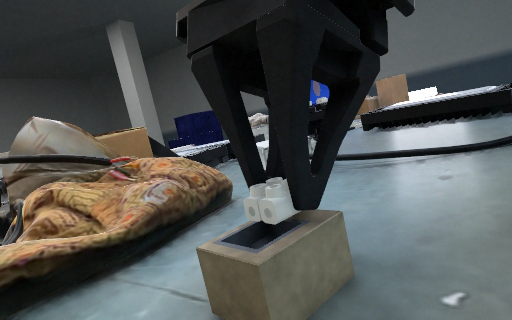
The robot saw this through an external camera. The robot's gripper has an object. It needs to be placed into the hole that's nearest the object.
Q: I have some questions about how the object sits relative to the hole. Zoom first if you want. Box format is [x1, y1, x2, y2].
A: [160, 140, 340, 320]
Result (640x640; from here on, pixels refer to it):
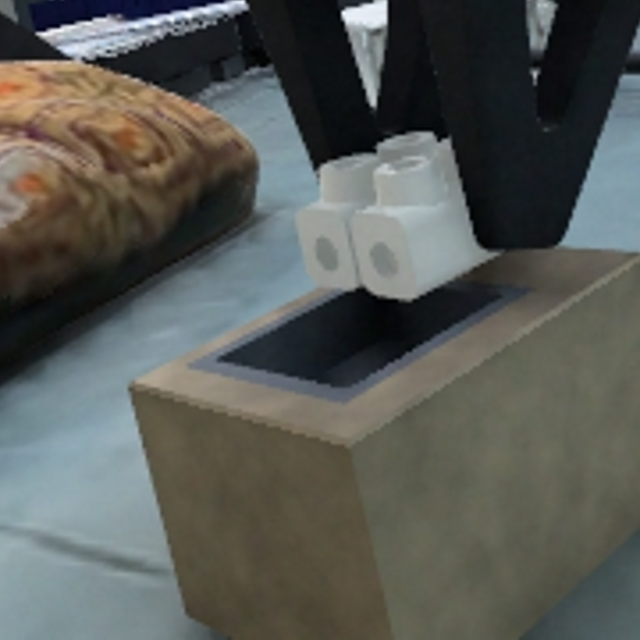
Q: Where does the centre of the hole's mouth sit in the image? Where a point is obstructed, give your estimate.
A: (359, 327)
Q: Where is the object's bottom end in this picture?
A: (428, 259)
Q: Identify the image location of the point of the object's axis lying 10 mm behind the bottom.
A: (412, 185)
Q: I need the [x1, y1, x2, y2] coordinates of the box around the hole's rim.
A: [213, 279, 505, 389]
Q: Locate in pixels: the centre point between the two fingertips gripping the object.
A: (448, 246)
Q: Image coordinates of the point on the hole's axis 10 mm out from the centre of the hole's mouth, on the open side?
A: (341, 249)
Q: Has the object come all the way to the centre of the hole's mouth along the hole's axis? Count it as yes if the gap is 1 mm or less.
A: No
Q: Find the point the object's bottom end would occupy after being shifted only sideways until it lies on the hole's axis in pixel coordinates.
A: (352, 299)
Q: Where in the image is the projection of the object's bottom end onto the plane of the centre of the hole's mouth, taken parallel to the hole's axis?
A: (434, 286)
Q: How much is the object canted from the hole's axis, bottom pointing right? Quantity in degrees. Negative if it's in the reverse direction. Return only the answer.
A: 0
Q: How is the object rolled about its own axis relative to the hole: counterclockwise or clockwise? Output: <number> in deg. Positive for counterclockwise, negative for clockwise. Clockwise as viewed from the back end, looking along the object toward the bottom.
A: -2
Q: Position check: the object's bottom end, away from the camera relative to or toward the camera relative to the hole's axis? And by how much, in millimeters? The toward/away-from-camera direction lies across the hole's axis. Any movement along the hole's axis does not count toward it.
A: Away, 9.2 mm
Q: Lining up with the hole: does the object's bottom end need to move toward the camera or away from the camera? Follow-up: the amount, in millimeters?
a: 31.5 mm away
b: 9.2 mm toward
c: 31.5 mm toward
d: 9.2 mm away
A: b
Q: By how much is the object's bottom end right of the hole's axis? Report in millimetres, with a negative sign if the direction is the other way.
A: 10.3
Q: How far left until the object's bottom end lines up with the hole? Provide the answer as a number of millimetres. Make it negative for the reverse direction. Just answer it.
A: 10.3
